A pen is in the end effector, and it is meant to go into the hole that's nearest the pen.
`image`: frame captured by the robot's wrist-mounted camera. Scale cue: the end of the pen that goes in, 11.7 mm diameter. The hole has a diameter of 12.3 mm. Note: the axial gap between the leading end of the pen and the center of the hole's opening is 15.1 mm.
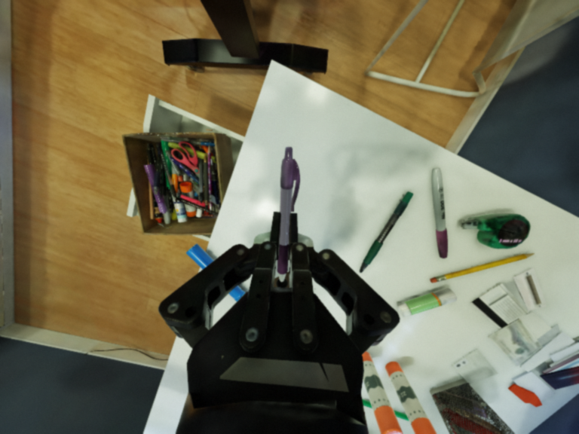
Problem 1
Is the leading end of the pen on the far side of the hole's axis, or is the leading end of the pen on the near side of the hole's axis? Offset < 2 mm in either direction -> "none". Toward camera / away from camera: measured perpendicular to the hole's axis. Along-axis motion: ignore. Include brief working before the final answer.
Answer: Leading end at (281, 280), hole at (282, 283)
Gap along the axis ≈ 15.1 mm
Pushed straight in, it lands at (281, 287)
Its miss has a component of 4.1 px to the near side
Scale that way ≈ 0.79 px/mm
Offset = 4.1 / 0.79 = 5.2 mm
So: near side

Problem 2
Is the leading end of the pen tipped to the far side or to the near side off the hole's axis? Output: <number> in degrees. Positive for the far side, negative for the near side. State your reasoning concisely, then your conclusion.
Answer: If it were straight, the pen would be seen about 30° from end-on
It's seen about 42° from end-on
Its back end leans 42 - 30 = 12° to the far side, so its leading end points to the near side
So: -12

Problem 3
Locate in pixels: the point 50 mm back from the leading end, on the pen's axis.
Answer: (283, 244)

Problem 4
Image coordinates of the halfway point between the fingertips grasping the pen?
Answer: (285, 221)

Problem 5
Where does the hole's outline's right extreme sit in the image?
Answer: (287, 283)

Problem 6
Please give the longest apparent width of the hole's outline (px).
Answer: 10 px

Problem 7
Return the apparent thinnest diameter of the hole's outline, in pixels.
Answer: 10 px

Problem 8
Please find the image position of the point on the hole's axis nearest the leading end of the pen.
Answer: (282, 276)

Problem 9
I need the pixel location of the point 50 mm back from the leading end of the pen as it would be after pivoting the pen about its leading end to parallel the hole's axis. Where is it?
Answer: (283, 252)
